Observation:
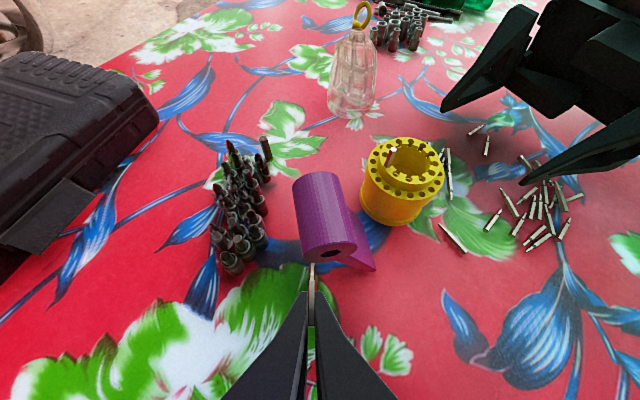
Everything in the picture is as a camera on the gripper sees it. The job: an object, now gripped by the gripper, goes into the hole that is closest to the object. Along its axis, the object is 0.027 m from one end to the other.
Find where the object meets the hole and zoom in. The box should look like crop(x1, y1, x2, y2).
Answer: crop(250, 210, 370, 330)
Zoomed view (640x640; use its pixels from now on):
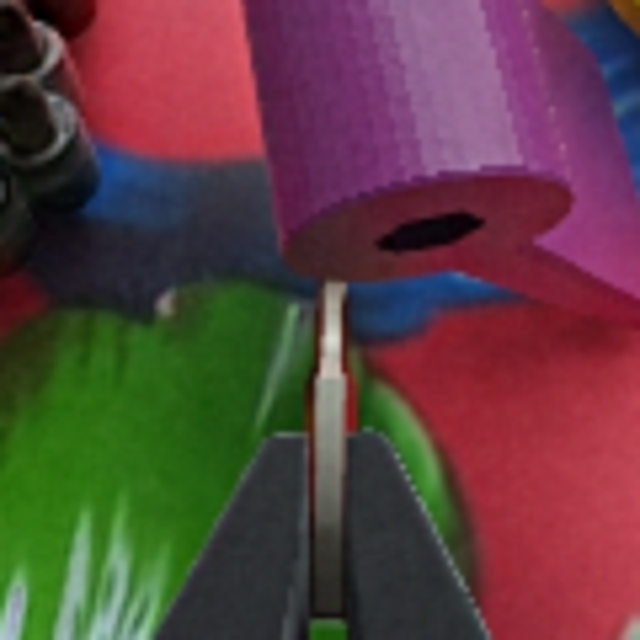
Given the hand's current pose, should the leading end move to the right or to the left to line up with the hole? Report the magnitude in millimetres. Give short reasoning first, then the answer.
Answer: Leading end at (332, 282), hole at (429, 233)
Gap along the axis ≈ 2.1 mm
Pushed straight in, it lands at (328, 260)
Its miss has a component of 104.8 px to the left
Scale that way ≈ 11.25 px/mm
Offset = 104.8 / 11.25 = 9.3 mm
So: right, 9.3 mm
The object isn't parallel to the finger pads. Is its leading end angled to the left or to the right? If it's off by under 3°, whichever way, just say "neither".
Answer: neither
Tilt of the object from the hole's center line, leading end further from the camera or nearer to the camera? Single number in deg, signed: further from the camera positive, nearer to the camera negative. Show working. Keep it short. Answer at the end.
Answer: If it were straight, the object would be seen about 74° from end-on
It's seen about 71° from end-on
Its back end leans 74 - 71 = 3° nearer to the camera, so its leading end points further from the camera
So: 3
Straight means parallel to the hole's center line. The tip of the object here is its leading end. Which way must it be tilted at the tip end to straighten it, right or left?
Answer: left
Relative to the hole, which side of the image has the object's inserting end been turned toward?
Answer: Right
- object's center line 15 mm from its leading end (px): (329, 460)
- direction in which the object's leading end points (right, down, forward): [0.00, -0.84, 0.55]
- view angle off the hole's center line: 73°
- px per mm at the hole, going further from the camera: 3.4
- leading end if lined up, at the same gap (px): (434, 256)
